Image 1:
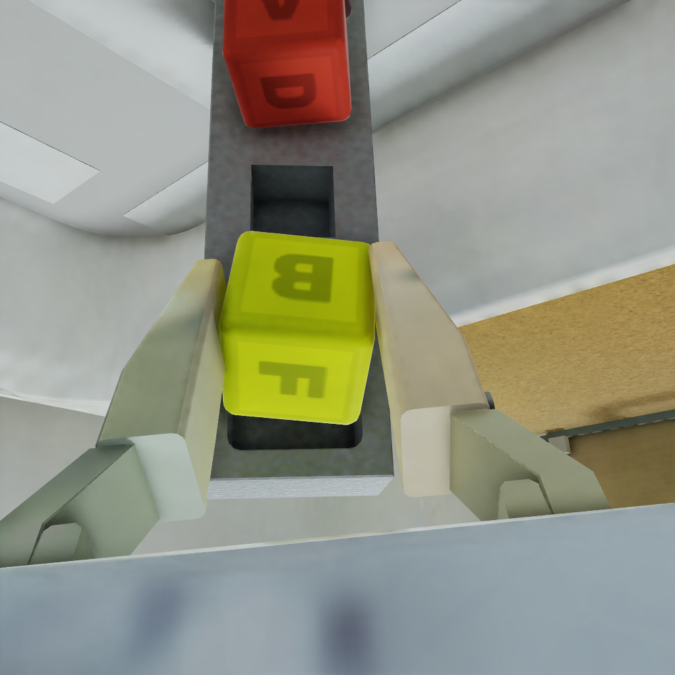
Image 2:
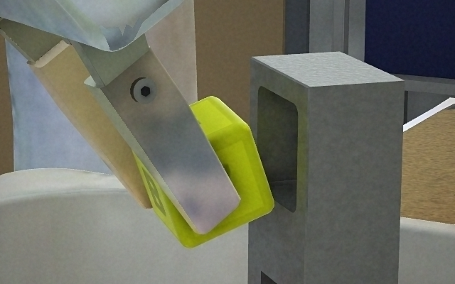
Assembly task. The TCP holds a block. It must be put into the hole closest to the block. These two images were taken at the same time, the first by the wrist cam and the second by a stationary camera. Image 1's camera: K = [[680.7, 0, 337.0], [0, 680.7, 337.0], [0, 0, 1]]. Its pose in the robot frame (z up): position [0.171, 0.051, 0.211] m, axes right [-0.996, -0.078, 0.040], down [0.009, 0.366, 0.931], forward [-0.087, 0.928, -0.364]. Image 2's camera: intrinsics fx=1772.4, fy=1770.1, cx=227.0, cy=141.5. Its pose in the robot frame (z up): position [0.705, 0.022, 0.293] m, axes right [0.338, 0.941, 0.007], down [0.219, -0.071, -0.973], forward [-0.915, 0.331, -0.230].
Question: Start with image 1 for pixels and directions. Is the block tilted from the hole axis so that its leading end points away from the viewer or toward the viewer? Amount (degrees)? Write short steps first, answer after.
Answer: If it were straight, the block would be seen about 19° from end-on
It's seen about 39° from end-on
Its rear end leans 39 - 19 = 20° away from the viewer, so its leading end points toward the viewer
Final answer: Toward, 20°

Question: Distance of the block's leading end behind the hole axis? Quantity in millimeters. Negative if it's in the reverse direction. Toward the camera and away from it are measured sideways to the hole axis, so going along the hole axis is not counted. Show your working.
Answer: Image 1: leading end at (295, 372), hole at (294, 384)
Image 2: leading end at (247, 150), hole at (276, 148)
Let g be the gap along the axis, d the offset away from image 1's camera, and s the offset to the right in image 1
s ≈ 0.1 mm
In image 1 it looks 3.1 mm out along the axis: 0.3 g + 0.95 d = 3.1
In image 2 it looks 9.9 mm out along the axis: 0.93 g + 0.12 d + 0.34 s = 9.9
Solving: g = 10.6 mm, d = -0.1 mm
Final answer: -0.1

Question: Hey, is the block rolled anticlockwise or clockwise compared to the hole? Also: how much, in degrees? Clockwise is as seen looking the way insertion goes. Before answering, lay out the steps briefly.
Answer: Across its leading end, its midline runs from (234, 366) to (357, 378)
Matched to the hole, that would run from (233, 371) to (356, 372)
So it's rolled about 6° clockwise
Final answer: Clockwise, 6°

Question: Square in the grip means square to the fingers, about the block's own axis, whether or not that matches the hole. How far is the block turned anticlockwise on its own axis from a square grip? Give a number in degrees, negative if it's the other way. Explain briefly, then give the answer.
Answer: Across its leading end, its midline runs from (234, 366) to (357, 378)
Square in the fingers, that would run from (233, 372) to (356, 372)
So it's rolled about 6° clockwise
Final answer: -6
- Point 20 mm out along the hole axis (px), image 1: (296, 360)
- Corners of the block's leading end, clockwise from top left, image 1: (242, 322), (358, 333), (355, 428), (224, 417)
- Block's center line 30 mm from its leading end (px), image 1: (301, 291)
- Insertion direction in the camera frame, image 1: [-0.08, 0.37, 0.93]
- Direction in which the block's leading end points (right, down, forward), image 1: [-0.09, 0.67, 0.74]
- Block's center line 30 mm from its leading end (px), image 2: (166, 186)
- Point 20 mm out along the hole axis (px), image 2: (220, 152)
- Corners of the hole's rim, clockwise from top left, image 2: (257, 83), (298, 105), (296, 215), (256, 187)
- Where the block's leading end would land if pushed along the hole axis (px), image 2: (276, 147)
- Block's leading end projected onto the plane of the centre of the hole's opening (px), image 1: (295, 384)
